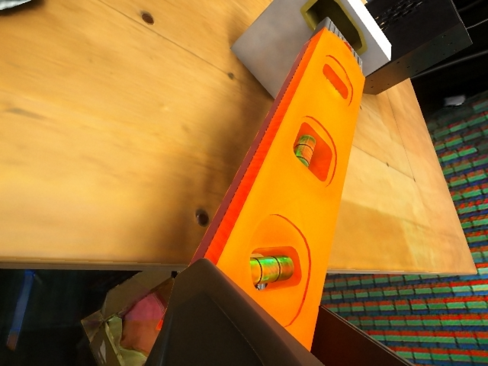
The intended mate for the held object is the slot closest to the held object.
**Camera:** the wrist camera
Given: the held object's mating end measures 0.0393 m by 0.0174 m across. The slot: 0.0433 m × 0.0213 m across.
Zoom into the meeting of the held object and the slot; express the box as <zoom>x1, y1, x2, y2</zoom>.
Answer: <zoom>180, 0, 450, 270</zoom>
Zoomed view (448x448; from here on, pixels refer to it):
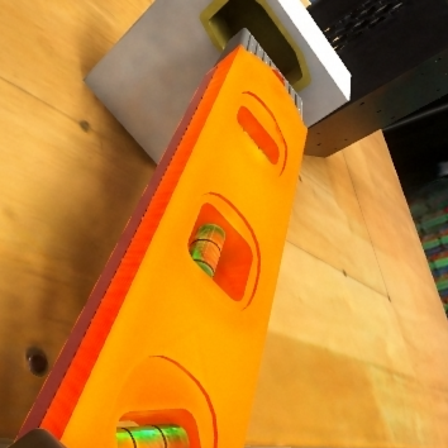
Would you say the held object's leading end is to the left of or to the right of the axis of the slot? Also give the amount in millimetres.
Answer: right, 7 mm
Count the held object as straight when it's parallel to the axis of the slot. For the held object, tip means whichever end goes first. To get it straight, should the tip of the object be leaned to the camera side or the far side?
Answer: Lean it 4° to the far side.
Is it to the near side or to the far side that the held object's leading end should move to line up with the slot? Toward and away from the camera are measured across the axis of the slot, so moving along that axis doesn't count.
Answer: near side
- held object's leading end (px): (266, 70)
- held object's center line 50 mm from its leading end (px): (245, 131)
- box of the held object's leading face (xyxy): [228, 25, 303, 112]
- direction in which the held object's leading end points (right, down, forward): [0.35, -0.71, 0.61]
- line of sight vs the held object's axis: 24°
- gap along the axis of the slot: 6 mm
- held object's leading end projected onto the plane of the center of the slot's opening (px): (268, 65)
